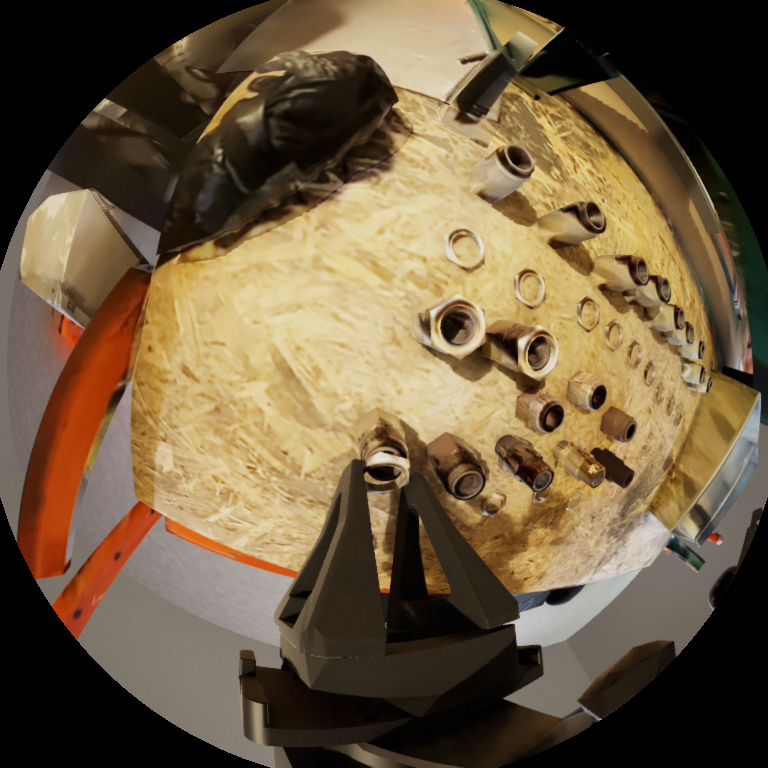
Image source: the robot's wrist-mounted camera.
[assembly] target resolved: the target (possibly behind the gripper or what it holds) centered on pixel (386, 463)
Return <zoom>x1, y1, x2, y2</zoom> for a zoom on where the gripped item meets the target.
<zoom>340, 420, 440, 520</zoom>
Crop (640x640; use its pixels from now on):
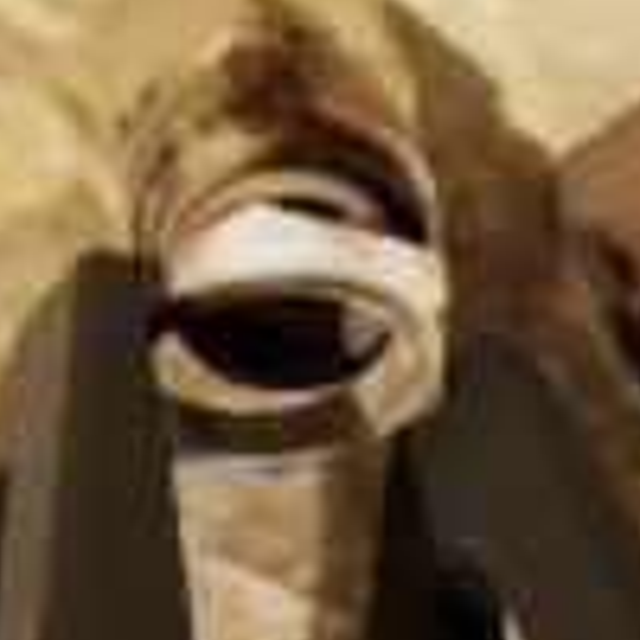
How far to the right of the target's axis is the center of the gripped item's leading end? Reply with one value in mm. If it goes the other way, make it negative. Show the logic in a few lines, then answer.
Leading end at (266, 335), target at (297, 280)
Gap along the axis ≈ 7.6 mm
Pushed straight on, it lands at (255, 282)
Its miss has a component of 42.0 px to the left
Scale that way ≈ 12.98 px/mm
Offset = 42.0 / 12.98 = 3.2 mm
=> -3.2
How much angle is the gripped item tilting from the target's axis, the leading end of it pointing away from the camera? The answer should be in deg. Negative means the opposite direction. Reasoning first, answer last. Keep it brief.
Leading end at (266, 335)
10 mm back along its center line: (282, 445)
If it were straight, that would be at (282, 412)
The difference has a component of 36.9 px further from the camera
At about 11.47 px/mm, that's 36.9 / 11.47 = 3.2 mm
Its tail end leans asin(3.2 / 10) = 19° that way, so its leading end points nearer to the camera
=> -19
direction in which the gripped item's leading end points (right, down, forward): [-0.12, -0.55, 0.83]
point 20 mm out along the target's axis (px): (334, 428)
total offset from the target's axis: 3.3 mm
